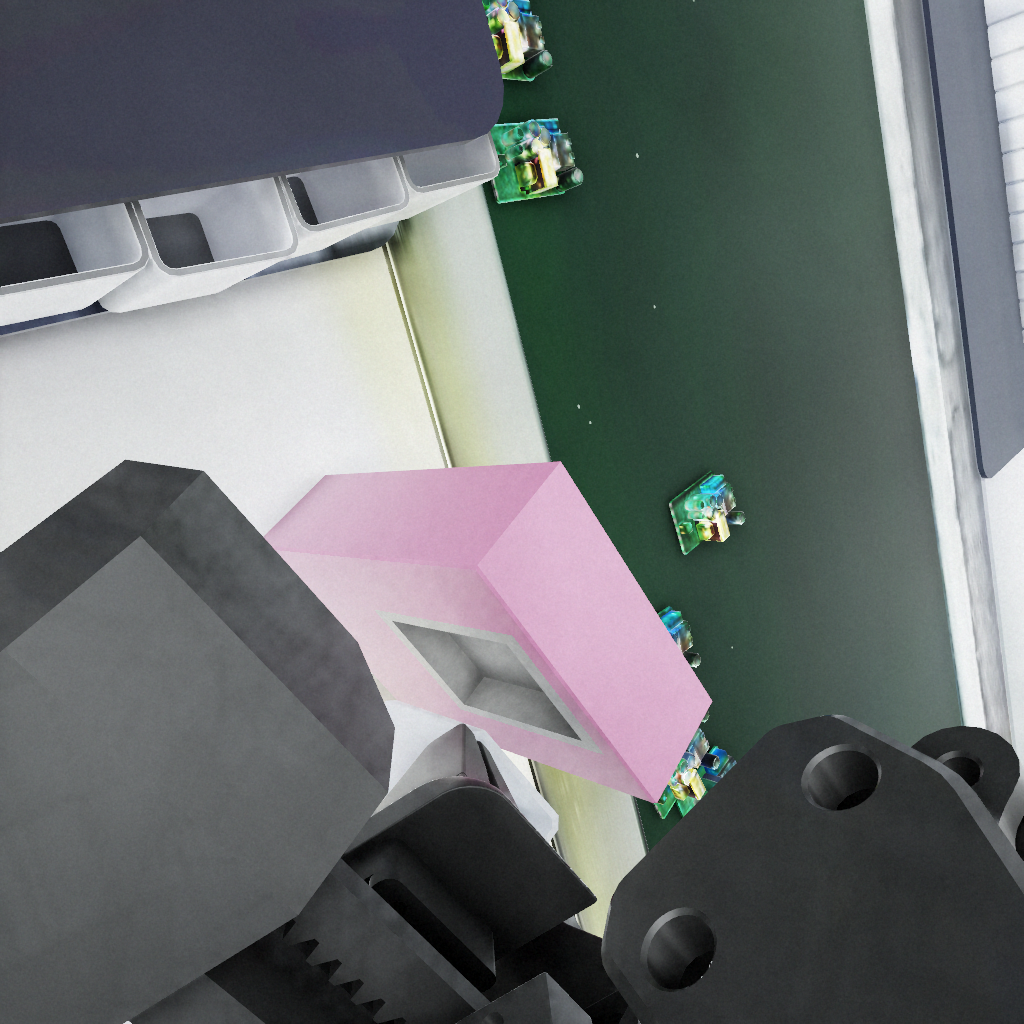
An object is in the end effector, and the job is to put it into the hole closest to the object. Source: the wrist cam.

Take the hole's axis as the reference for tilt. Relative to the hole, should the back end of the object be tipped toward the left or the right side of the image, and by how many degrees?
Toward the right side, 4 degrees

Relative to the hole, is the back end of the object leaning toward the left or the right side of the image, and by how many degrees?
Toward the left side, 4 degrees

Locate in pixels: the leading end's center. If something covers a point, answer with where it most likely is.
x=472, y=753

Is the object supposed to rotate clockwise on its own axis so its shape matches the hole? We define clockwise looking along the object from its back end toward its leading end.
Yes

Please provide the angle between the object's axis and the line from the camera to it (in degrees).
78 degrees

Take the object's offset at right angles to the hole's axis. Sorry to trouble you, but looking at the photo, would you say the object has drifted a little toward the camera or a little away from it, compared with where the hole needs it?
away

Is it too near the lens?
No

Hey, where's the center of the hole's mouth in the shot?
x=482, y=678

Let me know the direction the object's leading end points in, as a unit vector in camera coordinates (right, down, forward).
[0.61, -0.65, 0.45]

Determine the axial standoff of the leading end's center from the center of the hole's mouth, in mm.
14.8 mm

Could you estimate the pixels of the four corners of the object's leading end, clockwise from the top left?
x=393, y=696, x=481, y=726, x=561, y=819, x=465, y=775

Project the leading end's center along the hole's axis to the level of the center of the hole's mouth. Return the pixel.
x=503, y=708

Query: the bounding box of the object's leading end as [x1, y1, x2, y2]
[393, 696, 561, 819]

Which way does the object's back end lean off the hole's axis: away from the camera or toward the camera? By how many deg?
Away, 2 degrees

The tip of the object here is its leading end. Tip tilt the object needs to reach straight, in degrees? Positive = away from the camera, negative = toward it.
+2°

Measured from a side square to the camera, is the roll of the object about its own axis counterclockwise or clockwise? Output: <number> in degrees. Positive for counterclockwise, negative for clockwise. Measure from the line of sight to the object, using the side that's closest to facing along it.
-31

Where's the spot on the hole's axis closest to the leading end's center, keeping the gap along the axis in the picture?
x=449, y=723

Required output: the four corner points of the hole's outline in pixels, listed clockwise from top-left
x=391, y=620, x=506, y=643, x=582, y=741, x=464, y=704
